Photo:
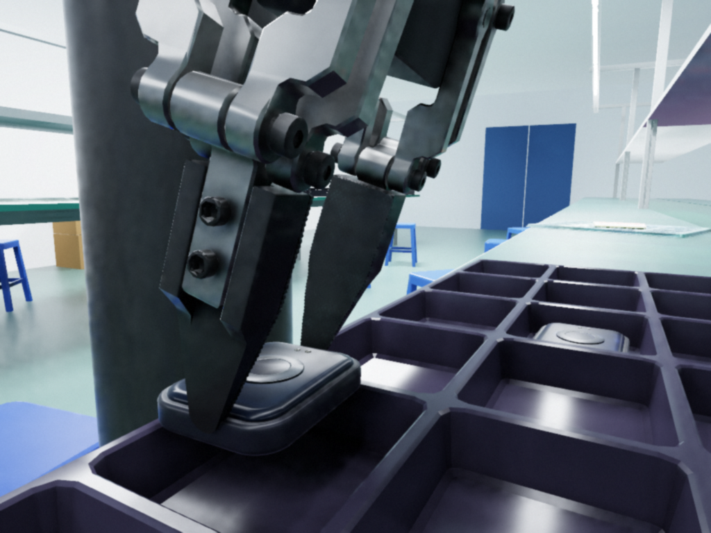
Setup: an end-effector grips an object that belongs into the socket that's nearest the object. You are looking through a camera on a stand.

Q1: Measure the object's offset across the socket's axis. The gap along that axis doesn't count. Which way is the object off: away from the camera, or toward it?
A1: away
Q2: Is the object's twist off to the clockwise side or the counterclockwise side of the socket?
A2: counterclockwise
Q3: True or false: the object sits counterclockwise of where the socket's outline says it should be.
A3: True.
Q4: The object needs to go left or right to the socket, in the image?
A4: Right
